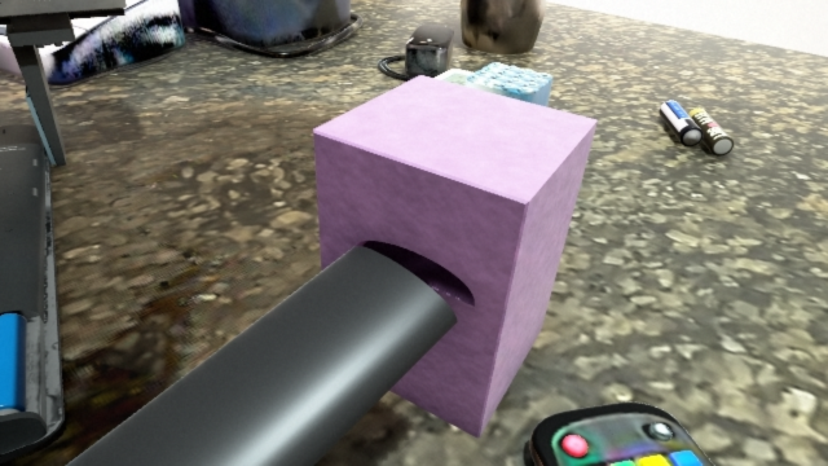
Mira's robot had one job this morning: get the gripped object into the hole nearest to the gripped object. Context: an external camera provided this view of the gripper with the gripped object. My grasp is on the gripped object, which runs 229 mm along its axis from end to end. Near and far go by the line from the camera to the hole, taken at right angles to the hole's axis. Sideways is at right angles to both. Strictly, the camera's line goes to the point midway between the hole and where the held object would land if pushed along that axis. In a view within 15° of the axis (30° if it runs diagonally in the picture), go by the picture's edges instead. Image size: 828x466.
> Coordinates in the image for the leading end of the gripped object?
(400, 274)
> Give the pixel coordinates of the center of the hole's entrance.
(411, 265)
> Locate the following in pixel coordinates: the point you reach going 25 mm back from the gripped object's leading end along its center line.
(329, 334)
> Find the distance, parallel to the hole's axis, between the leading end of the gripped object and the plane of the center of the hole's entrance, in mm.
6 mm
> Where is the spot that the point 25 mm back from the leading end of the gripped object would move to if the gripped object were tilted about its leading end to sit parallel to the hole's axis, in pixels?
(342, 331)
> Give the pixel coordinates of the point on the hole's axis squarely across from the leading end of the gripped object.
(400, 276)
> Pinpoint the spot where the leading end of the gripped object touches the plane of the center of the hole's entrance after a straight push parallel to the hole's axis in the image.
(411, 263)
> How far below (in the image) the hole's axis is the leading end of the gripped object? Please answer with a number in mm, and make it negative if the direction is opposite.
0
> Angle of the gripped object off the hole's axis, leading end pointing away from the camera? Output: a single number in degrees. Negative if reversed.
-14
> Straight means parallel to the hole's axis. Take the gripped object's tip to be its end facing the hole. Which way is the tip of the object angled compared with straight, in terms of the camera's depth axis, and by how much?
Toward the camera, 14°
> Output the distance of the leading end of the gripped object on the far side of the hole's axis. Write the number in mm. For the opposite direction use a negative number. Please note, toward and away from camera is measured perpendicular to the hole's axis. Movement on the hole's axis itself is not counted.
0
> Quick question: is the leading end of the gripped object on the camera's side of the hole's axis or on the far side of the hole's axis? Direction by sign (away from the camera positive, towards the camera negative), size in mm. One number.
0
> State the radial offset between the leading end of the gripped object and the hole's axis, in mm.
1
